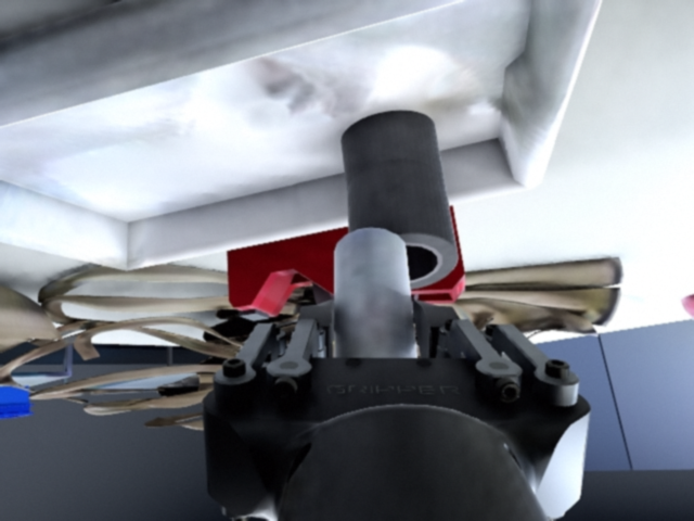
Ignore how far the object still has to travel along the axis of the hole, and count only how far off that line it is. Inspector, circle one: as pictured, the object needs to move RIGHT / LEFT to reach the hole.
Right
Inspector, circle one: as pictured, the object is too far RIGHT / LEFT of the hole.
Left
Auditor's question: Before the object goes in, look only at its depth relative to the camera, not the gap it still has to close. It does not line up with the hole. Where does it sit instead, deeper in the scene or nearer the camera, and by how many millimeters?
Nearer the camera, 23.0 mm
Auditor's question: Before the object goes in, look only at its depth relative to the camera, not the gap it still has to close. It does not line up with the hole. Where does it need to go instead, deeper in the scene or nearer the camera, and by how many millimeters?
Deeper in the scene, 23.0 mm
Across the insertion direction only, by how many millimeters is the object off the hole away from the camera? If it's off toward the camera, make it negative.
-23.0 mm
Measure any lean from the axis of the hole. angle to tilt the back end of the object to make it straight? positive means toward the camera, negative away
-3.1°
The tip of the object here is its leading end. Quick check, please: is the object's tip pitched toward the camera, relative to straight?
No
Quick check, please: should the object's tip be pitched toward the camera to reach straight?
Yes
